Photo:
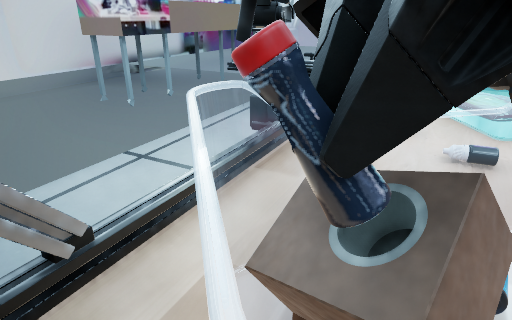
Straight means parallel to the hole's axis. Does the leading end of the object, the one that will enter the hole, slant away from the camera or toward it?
toward

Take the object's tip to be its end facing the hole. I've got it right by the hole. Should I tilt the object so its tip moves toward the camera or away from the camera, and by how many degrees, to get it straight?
Tip away from the camera, 12°

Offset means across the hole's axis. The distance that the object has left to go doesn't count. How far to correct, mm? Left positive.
-1 mm

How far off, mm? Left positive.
1 mm

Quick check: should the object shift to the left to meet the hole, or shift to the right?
It should shift to the right.

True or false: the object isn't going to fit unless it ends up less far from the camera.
True
